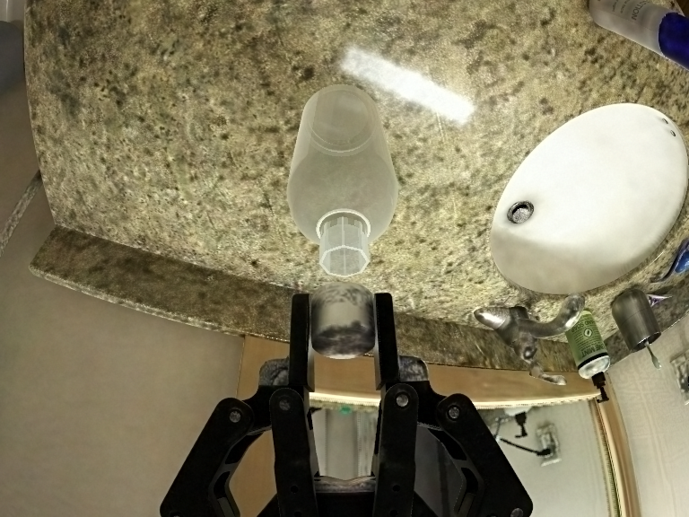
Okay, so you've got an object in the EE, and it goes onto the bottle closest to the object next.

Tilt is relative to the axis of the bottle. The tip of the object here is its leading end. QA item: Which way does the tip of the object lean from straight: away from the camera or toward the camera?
The tip leans 4° away from the camera.

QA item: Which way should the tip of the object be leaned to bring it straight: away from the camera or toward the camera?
The tip should be leaned 4° toward the camera.

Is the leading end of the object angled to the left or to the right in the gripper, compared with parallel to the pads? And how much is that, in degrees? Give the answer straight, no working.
0°

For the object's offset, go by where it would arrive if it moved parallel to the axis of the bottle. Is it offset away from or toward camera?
Away

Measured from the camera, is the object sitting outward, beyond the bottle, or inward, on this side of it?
Outward
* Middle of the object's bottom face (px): x=342, y=302
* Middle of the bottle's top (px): x=344, y=262
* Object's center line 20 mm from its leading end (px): x=343, y=340
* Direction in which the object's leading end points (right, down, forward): [-0.02, -0.70, 0.72]
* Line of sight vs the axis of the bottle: 49°
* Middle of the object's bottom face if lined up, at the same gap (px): x=344, y=291
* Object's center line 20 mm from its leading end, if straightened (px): x=342, y=342
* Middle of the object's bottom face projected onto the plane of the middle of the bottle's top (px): x=342, y=274
